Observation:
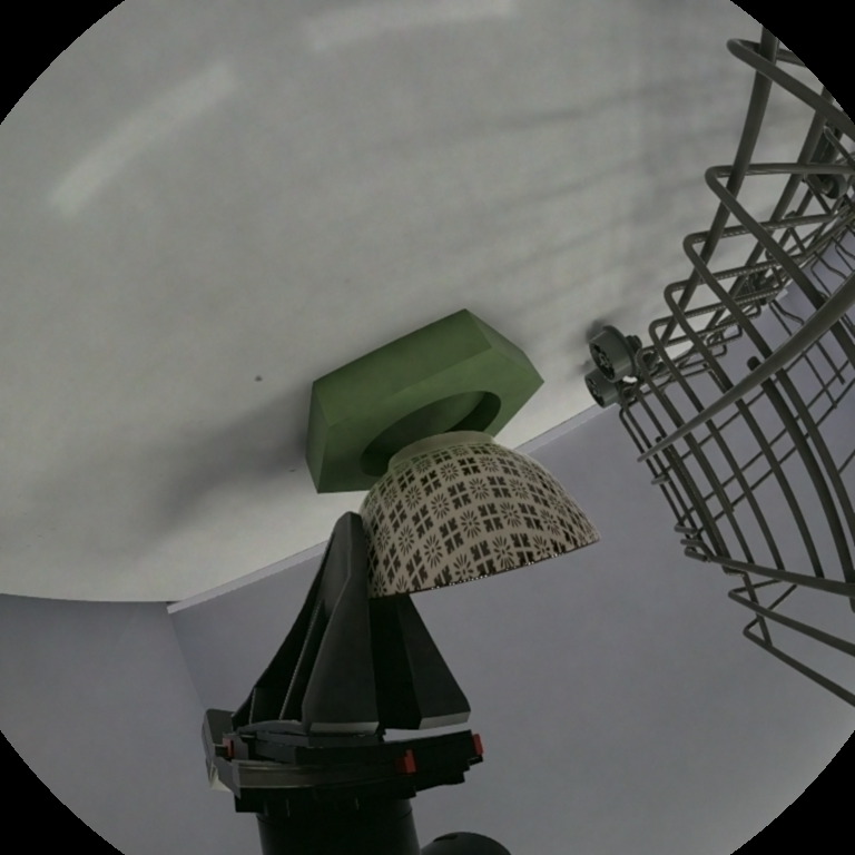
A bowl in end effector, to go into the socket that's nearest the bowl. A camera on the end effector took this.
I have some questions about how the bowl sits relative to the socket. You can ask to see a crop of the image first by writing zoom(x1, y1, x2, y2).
zoom(260, 330, 600, 670)
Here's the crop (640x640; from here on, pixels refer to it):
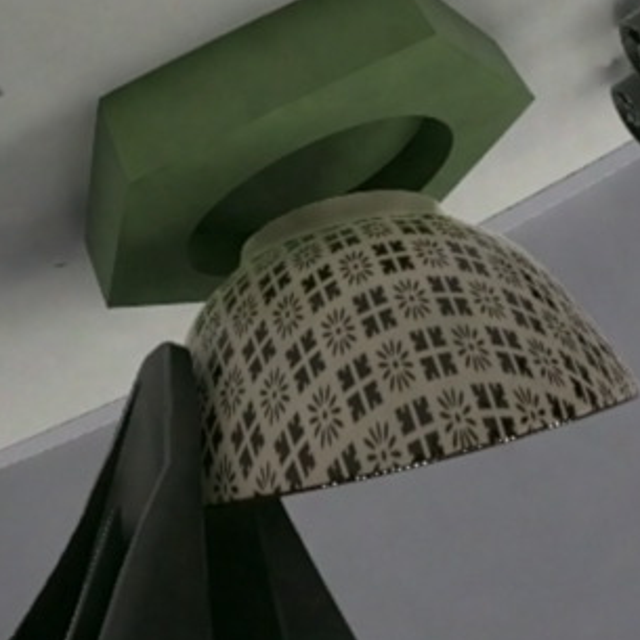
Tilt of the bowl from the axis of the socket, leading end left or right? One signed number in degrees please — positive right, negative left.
12
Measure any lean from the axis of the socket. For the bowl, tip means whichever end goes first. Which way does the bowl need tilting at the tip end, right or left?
Left
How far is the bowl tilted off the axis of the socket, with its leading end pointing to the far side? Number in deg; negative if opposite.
3
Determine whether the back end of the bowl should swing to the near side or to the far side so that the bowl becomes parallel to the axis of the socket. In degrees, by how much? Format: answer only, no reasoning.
3° to the far side
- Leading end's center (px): (342, 235)
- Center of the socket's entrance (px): (324, 205)
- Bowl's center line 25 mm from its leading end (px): (364, 327)
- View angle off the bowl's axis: 70°
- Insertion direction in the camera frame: [-0.42, -0.83, 0.37]
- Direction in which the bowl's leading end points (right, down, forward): [-0.21, -0.88, 0.42]
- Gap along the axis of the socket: 9.6 mm
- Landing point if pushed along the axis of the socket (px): (326, 204)
